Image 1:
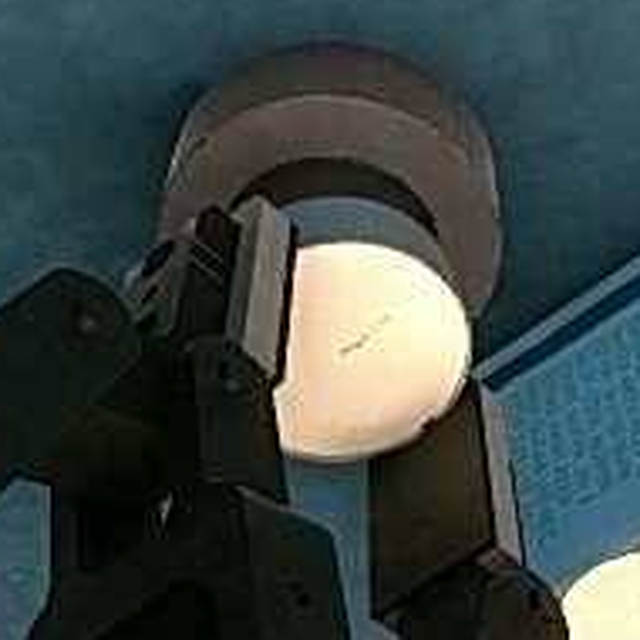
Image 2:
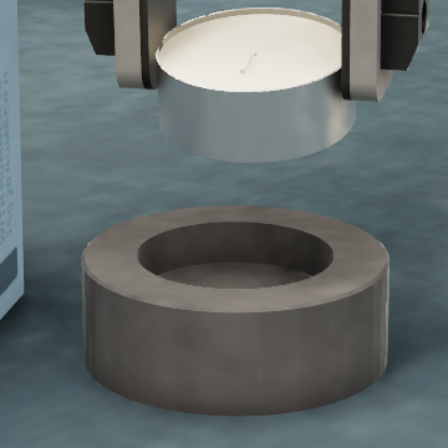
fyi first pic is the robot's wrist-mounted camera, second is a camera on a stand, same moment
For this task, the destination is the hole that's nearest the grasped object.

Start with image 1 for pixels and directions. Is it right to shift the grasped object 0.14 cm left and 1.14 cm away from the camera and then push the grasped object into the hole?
No. Swing the grasped object's rear end 7° left and 8° away from the camera, pivoting on its leading end. Then make that move, and guide it straight in.
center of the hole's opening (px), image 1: (330, 252)
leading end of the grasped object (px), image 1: (334, 306)
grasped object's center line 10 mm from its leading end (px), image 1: (340, 339)
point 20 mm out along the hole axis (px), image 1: (324, 318)
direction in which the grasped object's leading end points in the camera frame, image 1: [-0.16, -0.52, 0.84]
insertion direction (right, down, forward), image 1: [-0.02, -0.62, 0.78]
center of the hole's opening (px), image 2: (235, 254)
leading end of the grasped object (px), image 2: (257, 118)
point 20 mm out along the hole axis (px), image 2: (235, 159)
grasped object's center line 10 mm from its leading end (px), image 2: (255, 72)
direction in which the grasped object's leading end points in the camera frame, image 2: [0.06, 0.88, 0.46]
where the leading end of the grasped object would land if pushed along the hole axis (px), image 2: (256, 272)
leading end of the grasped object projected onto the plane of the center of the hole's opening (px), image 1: (342, 199)
